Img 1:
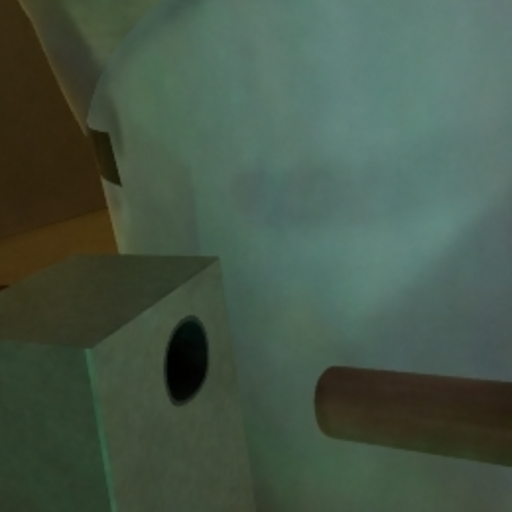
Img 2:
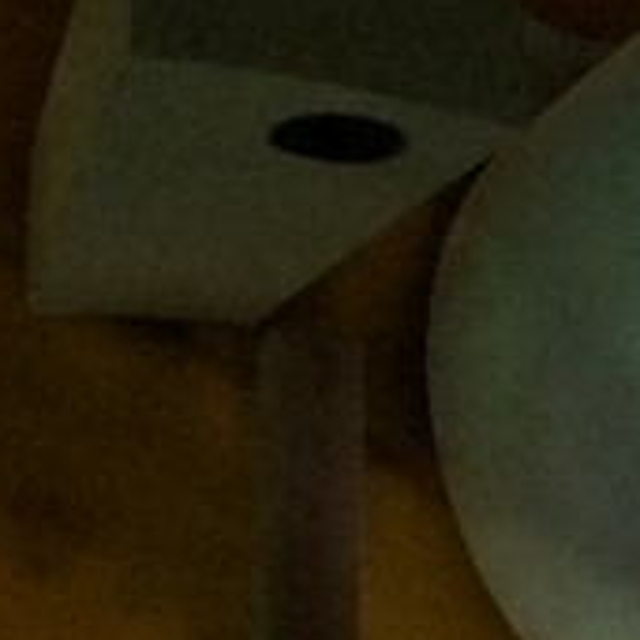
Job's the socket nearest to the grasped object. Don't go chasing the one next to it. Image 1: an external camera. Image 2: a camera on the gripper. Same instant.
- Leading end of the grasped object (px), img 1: (319, 401)
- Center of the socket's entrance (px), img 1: (187, 361)
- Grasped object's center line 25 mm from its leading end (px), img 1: (496, 420)
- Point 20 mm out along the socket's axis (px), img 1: (297, 373)
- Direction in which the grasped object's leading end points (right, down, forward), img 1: [-0.83, 0.08, 0.55]
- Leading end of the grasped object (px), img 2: (311, 327)
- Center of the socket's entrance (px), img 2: (337, 140)
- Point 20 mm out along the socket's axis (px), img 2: (338, 291)
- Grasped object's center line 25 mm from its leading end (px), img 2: (312, 535)
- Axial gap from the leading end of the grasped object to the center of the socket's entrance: 24 mm
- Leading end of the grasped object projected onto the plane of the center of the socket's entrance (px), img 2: (311, 147)
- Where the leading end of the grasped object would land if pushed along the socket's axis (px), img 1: (185, 384)
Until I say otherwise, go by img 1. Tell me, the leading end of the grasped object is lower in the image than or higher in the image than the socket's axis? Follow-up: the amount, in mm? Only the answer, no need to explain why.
Lower, 4 mm
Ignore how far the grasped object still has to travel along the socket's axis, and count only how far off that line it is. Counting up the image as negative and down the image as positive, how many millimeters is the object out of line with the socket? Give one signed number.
+4 mm
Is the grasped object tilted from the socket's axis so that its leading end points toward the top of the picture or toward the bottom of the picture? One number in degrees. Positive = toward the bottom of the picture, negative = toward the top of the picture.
+1
